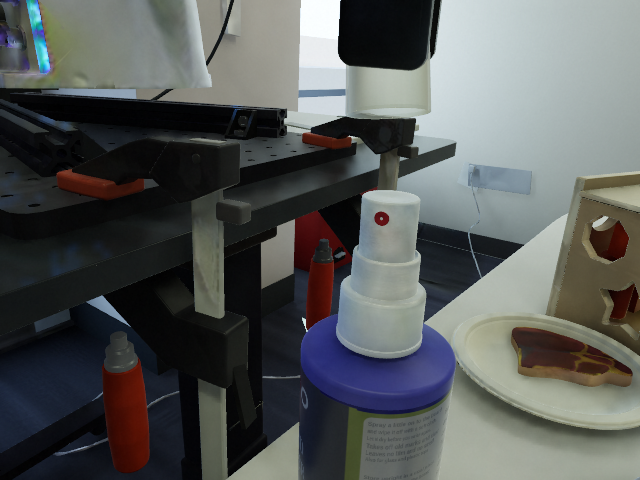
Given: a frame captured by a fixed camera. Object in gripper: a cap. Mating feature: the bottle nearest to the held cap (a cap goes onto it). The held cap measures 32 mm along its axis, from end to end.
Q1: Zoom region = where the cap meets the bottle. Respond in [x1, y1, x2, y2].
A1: [300, 20, 490, 210]
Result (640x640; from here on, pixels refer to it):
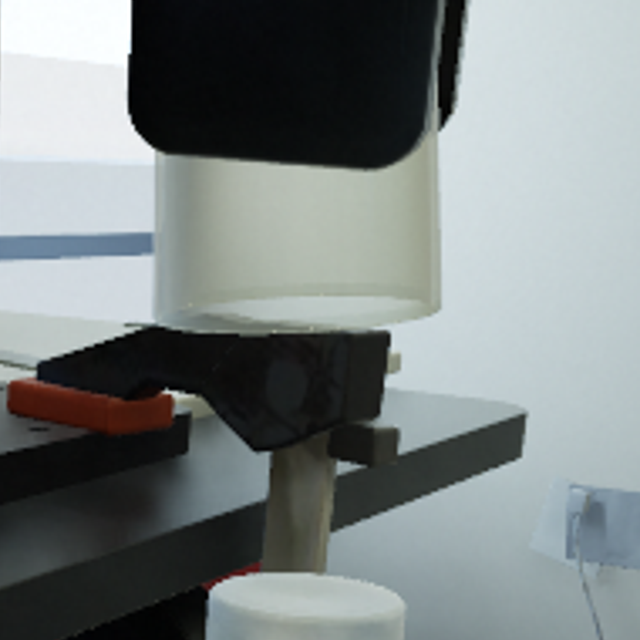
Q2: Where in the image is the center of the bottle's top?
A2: (307, 593)
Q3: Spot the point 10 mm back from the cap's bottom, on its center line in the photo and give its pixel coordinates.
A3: (294, 190)
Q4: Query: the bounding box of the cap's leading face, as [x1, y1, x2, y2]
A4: [153, 295, 441, 334]
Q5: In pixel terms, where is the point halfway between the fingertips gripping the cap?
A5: (292, 140)
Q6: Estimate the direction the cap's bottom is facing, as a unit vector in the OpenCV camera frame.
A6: [0.06, 0.93, 0.37]
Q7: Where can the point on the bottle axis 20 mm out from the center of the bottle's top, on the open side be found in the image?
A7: (328, 361)
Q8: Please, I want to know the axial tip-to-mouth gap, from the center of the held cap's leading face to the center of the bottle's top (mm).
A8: 23.4 mm
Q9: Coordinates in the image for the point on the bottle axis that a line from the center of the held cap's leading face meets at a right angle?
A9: (332, 319)
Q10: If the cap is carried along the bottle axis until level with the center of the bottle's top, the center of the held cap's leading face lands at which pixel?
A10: (273, 579)
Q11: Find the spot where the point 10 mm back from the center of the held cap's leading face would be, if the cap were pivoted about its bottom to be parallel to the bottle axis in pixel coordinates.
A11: (306, 190)
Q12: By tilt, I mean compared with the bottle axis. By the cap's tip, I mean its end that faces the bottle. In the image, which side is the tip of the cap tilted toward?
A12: Right
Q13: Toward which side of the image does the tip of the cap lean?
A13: Right
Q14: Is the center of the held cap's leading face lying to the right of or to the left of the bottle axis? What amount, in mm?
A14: left, 3.1 mm
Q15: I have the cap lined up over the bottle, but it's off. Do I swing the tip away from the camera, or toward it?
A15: Toward the camera.
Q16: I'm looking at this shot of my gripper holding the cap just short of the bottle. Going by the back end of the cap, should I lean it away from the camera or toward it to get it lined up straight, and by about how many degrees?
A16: Away from the camera, 2.5°
